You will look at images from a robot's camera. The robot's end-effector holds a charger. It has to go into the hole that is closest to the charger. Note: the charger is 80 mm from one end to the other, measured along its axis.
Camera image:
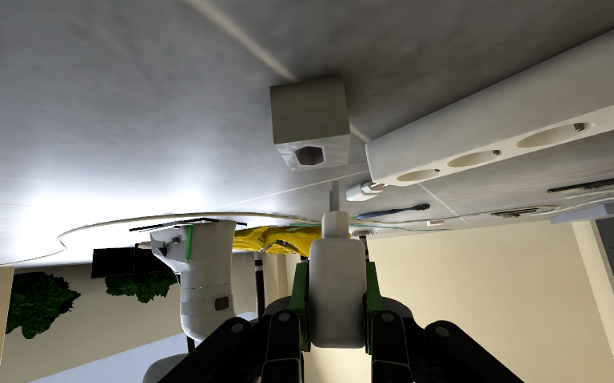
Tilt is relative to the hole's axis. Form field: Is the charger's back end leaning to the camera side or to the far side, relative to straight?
The back end leans 4° to the camera side.

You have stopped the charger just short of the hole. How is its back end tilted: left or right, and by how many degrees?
Left, 6°

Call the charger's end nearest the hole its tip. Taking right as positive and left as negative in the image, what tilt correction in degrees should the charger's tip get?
-6°

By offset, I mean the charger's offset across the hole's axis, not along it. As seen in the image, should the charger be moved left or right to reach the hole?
Left

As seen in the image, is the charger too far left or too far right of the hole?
Too far right
